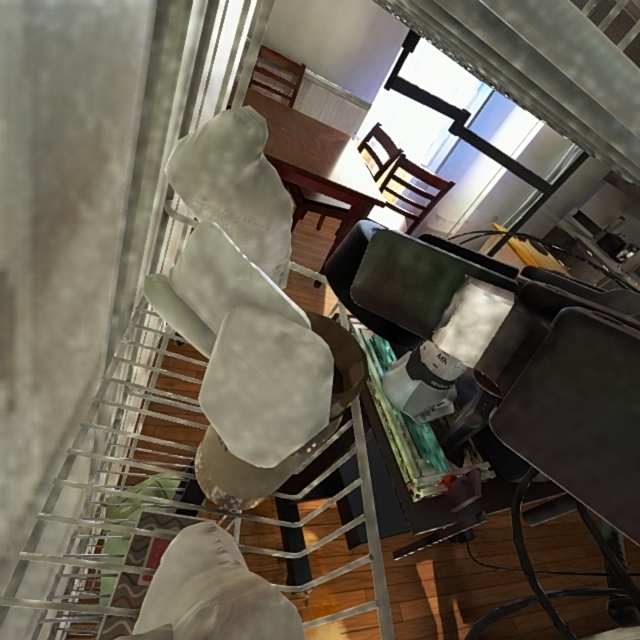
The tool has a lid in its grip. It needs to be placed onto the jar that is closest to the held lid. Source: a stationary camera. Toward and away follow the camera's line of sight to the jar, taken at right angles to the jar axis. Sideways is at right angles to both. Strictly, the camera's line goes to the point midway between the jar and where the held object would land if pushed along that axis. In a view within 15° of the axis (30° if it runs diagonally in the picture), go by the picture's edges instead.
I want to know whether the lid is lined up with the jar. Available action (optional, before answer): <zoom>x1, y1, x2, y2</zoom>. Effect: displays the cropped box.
<zoom>230, 210, 460, 440</zoom>
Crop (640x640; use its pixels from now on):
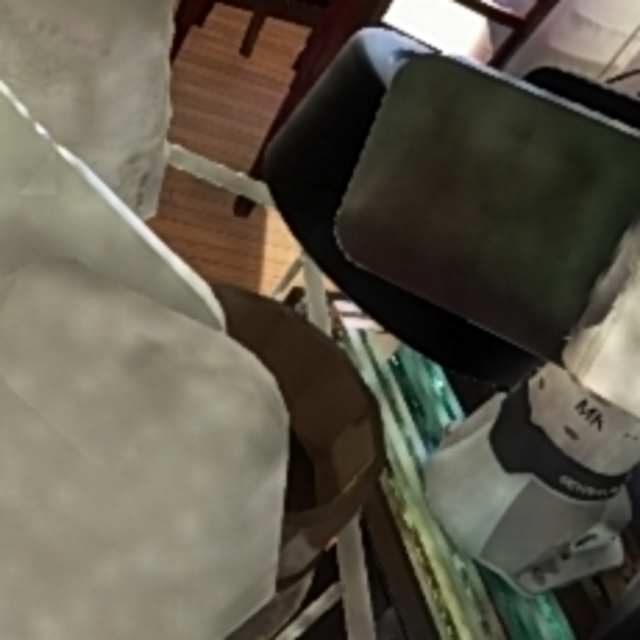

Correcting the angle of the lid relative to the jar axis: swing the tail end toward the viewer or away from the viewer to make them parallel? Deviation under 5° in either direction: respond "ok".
Toward

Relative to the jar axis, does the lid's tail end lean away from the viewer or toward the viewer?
Away

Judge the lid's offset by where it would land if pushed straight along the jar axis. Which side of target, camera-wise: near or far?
Far.

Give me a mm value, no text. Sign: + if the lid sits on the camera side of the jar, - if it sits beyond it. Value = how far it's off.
-15.8

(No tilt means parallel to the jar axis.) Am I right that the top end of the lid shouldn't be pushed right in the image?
Yes
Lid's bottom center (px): (402, 252)
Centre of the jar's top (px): (258, 393)
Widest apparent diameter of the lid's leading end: 345 px
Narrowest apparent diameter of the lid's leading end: 125 px
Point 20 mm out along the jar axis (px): (333, 291)
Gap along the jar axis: 20.3 mm
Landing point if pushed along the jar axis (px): (326, 350)
